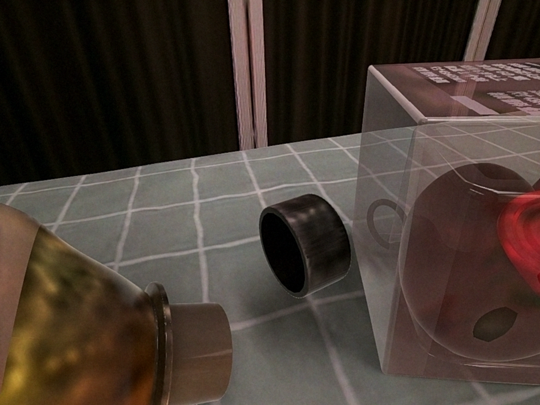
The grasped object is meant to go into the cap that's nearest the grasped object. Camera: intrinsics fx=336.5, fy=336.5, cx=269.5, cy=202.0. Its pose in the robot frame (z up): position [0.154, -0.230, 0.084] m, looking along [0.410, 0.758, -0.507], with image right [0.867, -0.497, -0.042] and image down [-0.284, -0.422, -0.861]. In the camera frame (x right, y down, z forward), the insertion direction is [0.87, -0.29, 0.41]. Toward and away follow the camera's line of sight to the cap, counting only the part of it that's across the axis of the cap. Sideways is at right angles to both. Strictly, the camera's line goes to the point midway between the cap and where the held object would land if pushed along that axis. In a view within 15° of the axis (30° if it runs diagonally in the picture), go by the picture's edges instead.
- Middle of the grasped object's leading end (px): [214, 349]
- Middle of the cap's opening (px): [281, 252]
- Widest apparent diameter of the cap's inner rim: 84 px
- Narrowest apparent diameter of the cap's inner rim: 33 px
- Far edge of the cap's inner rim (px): [268, 260]
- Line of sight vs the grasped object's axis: 68°
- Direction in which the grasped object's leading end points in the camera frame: [0.86, 0.12, 0.50]
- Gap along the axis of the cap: 32 mm
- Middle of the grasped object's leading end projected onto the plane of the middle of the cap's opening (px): [320, 296]
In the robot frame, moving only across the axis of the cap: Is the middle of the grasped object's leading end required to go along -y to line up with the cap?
No
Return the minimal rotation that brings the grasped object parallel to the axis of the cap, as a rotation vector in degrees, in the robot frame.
[0, -23, 6]
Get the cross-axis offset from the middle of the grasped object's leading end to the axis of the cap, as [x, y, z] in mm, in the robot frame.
[0.0, 21.3, 1.4]
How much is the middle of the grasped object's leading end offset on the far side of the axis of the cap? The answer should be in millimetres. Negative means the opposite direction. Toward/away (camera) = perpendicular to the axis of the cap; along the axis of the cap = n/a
-13
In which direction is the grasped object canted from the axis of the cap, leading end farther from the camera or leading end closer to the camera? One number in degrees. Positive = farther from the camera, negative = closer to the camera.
14
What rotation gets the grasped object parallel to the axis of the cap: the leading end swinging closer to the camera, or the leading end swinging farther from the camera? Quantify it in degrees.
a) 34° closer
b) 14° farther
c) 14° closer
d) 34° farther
c
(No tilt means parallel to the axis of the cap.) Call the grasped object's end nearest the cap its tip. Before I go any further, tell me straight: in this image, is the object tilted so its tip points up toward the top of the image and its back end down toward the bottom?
No
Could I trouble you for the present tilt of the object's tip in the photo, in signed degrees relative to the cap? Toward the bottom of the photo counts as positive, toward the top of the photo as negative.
+20°
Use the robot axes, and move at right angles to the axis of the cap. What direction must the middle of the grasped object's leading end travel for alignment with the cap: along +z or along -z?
+z
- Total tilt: 24°
